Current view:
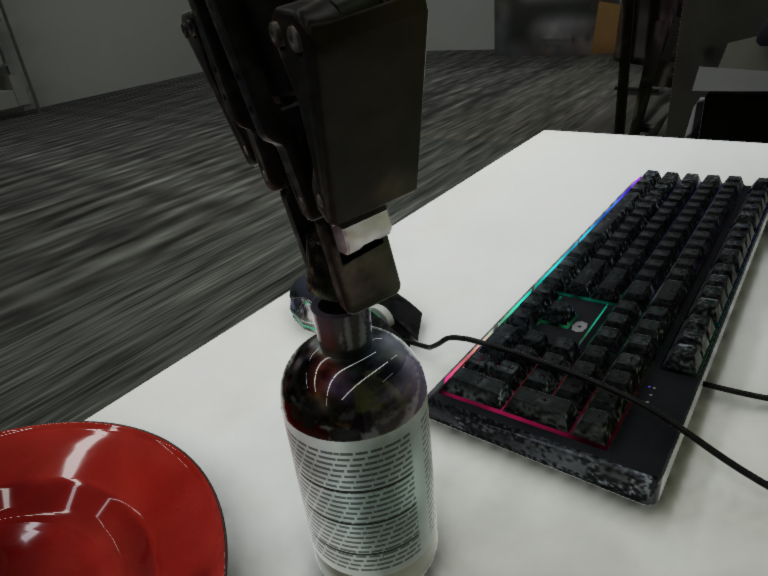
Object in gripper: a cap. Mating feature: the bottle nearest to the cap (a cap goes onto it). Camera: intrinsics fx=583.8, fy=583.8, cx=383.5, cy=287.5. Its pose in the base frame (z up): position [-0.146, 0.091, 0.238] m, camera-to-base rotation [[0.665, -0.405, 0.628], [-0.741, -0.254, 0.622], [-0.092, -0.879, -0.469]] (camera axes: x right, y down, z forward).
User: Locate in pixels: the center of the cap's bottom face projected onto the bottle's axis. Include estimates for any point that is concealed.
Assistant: (338, 289)
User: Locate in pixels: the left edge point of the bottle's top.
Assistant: (310, 307)
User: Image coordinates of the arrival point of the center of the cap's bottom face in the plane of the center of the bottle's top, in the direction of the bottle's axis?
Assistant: (344, 299)
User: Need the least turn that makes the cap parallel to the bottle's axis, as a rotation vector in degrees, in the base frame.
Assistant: [-3, -9, 0]
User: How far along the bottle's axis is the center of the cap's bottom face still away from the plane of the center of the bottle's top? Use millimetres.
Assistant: 5 mm
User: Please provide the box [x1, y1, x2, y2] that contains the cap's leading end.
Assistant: [306, 273, 378, 302]
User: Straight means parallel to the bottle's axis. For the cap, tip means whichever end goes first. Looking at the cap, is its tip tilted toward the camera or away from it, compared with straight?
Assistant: toward
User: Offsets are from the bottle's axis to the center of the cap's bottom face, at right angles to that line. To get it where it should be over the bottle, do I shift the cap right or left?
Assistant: left
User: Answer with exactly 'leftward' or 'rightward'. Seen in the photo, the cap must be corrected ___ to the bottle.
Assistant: leftward
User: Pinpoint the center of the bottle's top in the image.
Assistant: (340, 302)
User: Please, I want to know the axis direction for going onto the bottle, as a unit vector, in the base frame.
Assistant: [0.00, 0.00, -1.00]
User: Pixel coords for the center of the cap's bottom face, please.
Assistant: (342, 287)
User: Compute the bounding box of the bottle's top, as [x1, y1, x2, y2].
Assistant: [310, 288, 369, 318]
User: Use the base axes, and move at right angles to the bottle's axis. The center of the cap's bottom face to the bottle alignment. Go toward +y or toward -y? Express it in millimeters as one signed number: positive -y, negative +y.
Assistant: 0
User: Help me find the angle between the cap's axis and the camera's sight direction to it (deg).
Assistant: 66 deg
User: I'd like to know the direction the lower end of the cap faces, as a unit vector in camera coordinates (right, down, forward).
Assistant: [-0.04, 0.92, 0.40]
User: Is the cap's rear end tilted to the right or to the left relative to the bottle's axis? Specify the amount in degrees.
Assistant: Right, 8 deg
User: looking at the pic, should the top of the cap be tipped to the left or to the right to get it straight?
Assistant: left
